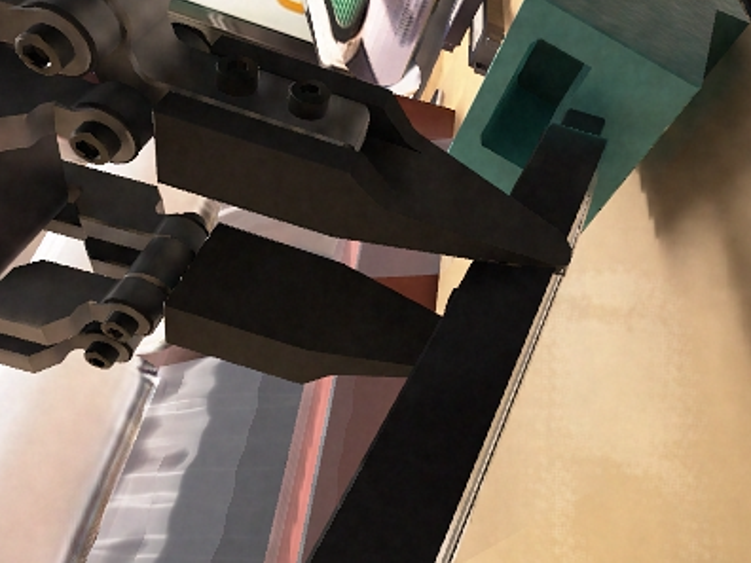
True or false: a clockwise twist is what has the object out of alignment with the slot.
False
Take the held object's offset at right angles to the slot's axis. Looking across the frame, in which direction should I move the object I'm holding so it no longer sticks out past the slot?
To the left.
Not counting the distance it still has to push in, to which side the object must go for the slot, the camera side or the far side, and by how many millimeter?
To the camera side, 5 mm.
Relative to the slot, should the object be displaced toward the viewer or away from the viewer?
Toward the viewer
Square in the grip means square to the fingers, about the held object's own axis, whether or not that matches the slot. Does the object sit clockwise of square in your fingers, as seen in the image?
No
